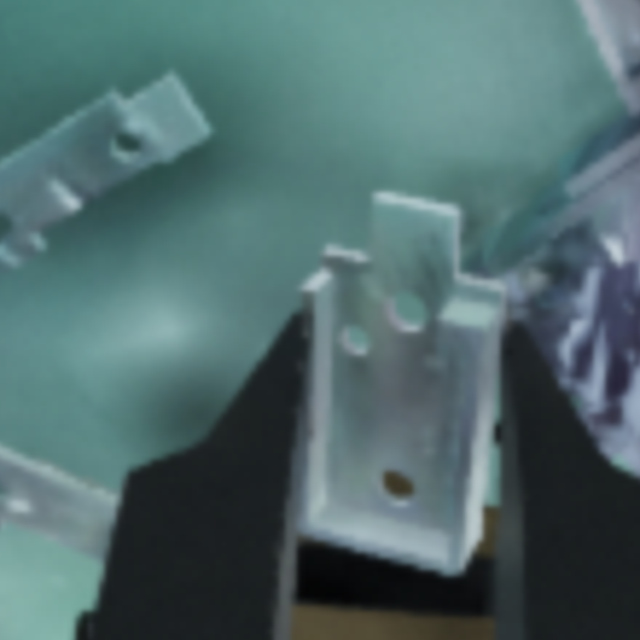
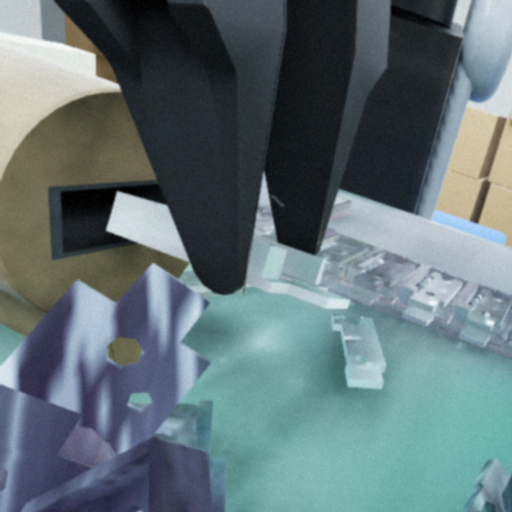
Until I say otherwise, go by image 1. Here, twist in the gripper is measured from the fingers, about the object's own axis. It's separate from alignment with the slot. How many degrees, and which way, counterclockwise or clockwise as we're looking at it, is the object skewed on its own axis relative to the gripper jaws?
20 degrees clockwise
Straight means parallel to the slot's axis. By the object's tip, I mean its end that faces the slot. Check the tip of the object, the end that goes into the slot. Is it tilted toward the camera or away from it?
Away from it
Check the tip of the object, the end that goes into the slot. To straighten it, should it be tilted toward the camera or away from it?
Toward the camera
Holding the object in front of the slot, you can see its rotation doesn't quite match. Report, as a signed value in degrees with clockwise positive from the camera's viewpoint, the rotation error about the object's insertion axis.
+19 degrees
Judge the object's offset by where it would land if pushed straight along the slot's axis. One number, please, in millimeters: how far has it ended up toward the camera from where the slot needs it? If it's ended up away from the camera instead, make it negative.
+0.9 mm
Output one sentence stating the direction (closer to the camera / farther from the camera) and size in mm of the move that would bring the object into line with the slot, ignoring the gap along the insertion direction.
Move it 0.9 mm farther from the camera.
